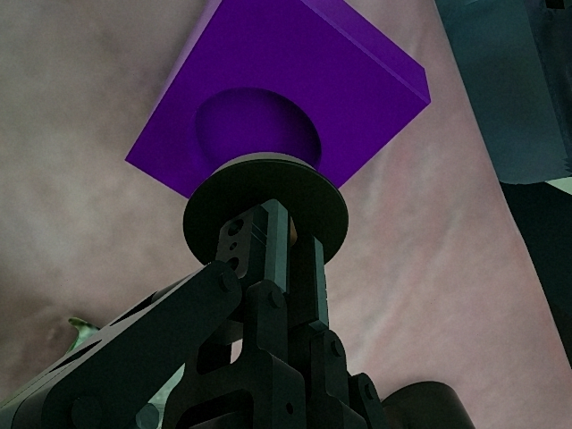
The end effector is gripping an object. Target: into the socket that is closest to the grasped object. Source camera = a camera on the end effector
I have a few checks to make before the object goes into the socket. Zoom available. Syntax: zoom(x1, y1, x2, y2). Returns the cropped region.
zoom(110, 10, 430, 330)
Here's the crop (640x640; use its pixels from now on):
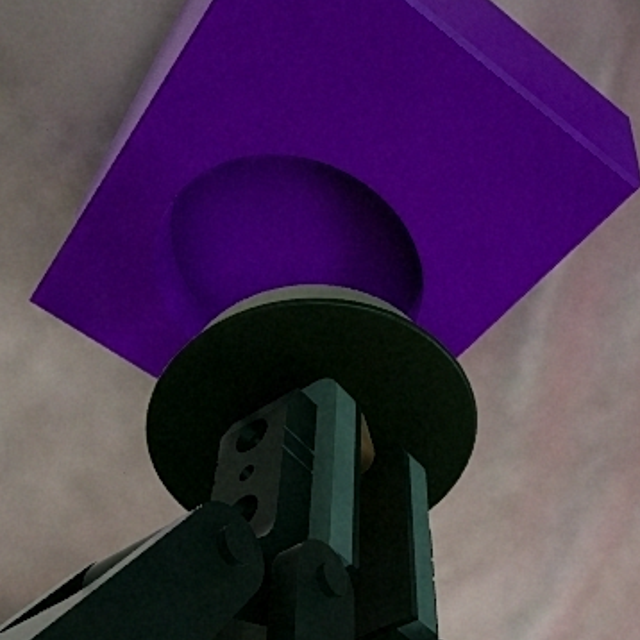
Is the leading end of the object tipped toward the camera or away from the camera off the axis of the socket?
Away
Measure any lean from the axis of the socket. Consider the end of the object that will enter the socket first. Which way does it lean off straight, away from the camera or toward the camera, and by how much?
Away from the camera, 3°
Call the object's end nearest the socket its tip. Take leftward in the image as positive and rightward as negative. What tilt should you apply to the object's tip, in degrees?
-11°
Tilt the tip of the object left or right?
Right
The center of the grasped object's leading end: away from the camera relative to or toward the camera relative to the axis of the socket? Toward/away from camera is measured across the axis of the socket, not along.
Toward
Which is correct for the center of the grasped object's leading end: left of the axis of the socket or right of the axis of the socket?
Right
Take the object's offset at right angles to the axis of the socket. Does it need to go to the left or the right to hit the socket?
left
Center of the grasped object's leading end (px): (311, 392)
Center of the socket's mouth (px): (287, 281)
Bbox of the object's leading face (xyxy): [179, 282, 439, 486]
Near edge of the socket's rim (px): (320, 162)
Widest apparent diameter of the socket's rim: 274 px
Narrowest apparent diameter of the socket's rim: 226 px
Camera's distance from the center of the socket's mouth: 22.1 cm
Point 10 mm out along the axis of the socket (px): (278, 306)
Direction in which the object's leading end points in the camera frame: [-0.07, -0.64, 0.77]
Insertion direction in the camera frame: [0.13, -0.64, 0.76]
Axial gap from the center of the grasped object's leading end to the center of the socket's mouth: 38.6 mm
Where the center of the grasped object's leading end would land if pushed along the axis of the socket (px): (339, 284)
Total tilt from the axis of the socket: 11°
